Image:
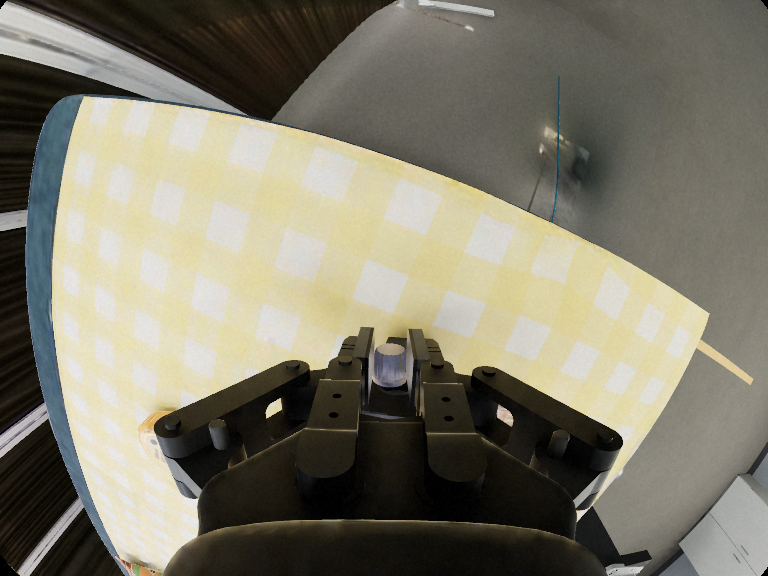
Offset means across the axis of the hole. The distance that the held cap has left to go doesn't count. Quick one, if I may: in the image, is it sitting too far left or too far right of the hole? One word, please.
left
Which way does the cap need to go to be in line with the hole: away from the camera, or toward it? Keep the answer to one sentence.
It needs to go toward the camera.
